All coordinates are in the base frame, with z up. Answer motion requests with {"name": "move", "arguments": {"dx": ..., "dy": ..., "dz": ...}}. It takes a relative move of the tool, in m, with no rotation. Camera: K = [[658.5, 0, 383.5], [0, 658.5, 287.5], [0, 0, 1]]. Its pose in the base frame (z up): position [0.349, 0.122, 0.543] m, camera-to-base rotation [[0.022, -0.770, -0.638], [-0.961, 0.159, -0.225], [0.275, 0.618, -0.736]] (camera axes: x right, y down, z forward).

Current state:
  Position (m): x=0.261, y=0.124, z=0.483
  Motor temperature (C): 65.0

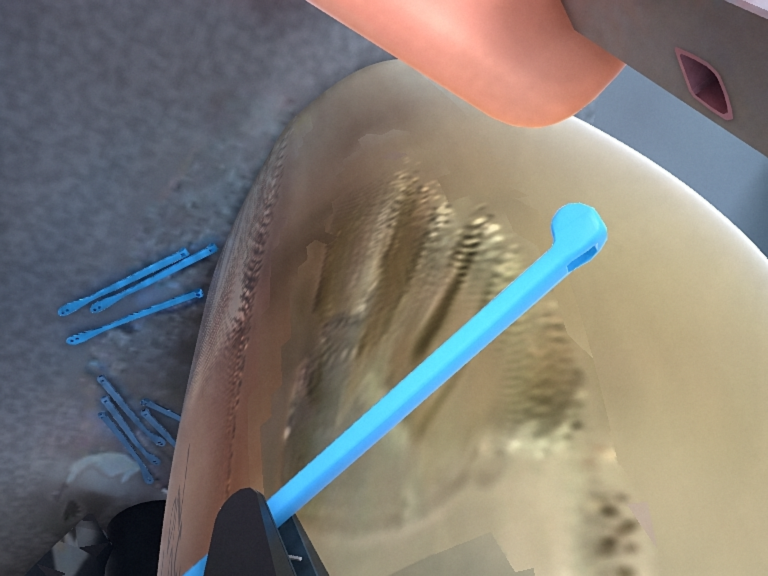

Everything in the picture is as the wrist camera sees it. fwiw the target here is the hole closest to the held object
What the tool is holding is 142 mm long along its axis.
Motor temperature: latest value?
65.0 C
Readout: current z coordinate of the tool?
0.483 m
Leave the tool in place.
{"name": "move", "arguments": {"dx": 0.000, "dy": 0.000, "dz": 0.000}}
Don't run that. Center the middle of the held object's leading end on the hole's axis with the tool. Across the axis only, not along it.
{"name": "move", "arguments": {"dx": -0.002, "dy": -0.001, "dz": -0.011}}
